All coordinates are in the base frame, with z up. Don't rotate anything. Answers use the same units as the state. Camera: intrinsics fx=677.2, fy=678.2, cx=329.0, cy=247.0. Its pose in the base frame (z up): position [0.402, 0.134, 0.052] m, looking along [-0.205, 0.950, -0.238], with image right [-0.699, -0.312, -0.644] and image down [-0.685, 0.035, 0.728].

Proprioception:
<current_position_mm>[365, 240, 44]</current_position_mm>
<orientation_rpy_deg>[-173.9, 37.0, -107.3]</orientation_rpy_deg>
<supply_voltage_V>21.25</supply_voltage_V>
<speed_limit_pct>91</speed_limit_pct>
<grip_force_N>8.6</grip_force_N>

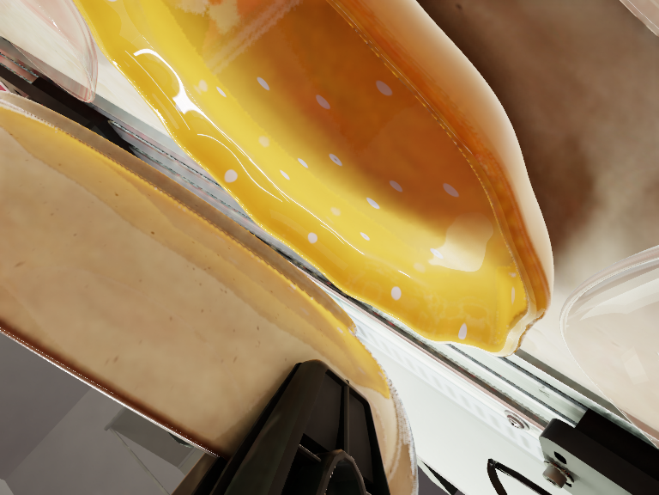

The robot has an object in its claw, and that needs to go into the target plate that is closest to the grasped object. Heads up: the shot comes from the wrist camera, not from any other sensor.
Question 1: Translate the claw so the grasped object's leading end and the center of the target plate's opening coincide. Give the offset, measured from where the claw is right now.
[-4, 29, -41]

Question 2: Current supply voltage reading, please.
21.25 V

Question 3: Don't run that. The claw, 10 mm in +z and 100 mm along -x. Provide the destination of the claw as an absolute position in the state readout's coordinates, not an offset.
[265, 240, 54]
